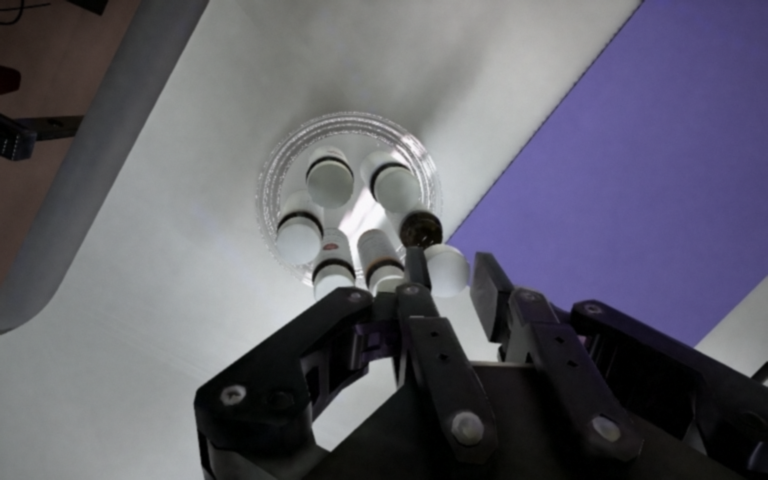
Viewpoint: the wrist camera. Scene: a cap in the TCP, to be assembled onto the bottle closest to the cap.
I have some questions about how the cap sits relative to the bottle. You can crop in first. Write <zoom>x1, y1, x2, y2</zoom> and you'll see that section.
<zoom>380, 200, 480, 300</zoom>
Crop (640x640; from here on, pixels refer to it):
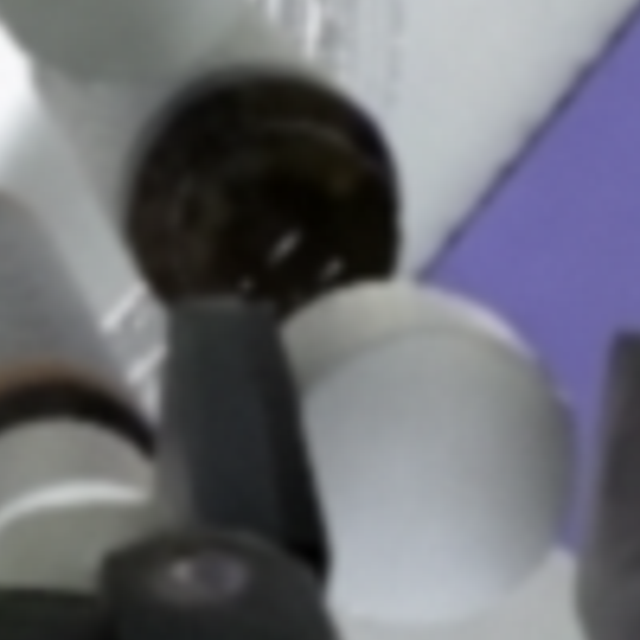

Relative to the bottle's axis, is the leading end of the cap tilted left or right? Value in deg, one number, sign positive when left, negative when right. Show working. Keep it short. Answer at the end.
Leading end at [380, 419]
10 mm back along its center line: [415, 461]
If it were straight, that would be at [421, 475]
The difference has a component of 7.1 px left
At about 14.19 px/mm, that's 7.1 / 14.19 = 0.5 mm
Its back end leans asin(0.5 / 10) = 3° that way, so its leading end points right
Final answer: -3

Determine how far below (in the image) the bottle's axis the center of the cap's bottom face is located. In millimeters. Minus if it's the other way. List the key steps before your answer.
Leading end at [380, 419], bottle at [293, 247]
Gap along the axis ≈ 27.0 mm
Pushed straight on, it lands at [287, 293]
Its miss has a component of 46.5 px down in the image
Scale that way ≈ 11.52 px/mm
Offset = 46.5 / 11.52 = 4.0 mm
Final answer: 4.0
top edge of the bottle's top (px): [297, 139]
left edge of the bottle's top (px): [183, 252]
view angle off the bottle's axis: 24°
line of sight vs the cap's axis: 22°
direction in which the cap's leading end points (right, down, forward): [-0.10, -0.23, 0.97]
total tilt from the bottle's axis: 6°
